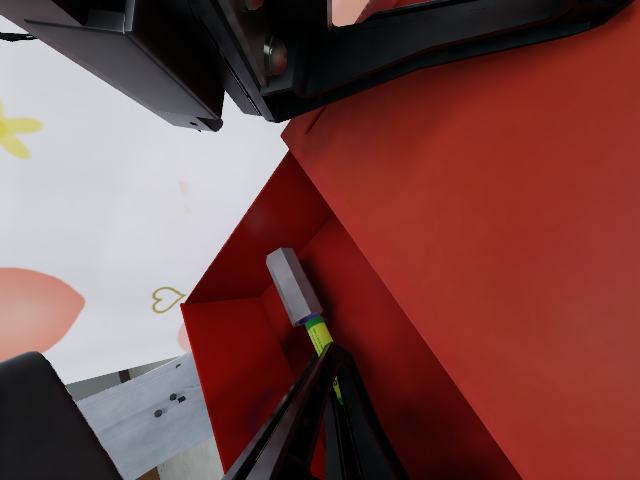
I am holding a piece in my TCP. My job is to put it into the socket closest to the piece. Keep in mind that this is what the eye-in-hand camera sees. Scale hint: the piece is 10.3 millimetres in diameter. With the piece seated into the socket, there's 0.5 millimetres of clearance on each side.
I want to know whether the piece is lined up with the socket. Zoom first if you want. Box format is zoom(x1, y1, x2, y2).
zoom(250, 280, 350, 380)
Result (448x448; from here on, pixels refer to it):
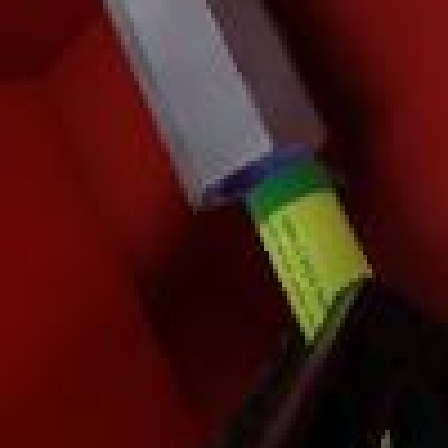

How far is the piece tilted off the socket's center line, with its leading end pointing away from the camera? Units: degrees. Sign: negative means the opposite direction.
+7

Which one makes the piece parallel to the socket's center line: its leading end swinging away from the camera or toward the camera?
toward
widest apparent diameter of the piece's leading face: 82 px
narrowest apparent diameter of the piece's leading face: 27 px
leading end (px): (279, 175)
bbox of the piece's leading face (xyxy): [242, 152, 316, 197]
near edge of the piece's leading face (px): (274, 162)
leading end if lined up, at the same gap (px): (263, 180)
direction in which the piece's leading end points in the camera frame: [-0.43, -0.72, 0.54]
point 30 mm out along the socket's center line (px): (371, 416)

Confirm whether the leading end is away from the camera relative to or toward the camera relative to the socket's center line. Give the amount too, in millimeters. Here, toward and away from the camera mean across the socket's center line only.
Unclear from this view: probably between 1.0 mm toward and 10.0 mm away. I'd look again from closer, or from another side.
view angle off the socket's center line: 78°
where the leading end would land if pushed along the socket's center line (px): (277, 169)
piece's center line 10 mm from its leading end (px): (313, 248)
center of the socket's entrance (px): (260, 174)
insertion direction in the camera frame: [-0.44, -0.78, 0.44]
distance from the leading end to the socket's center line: 2.7 mm
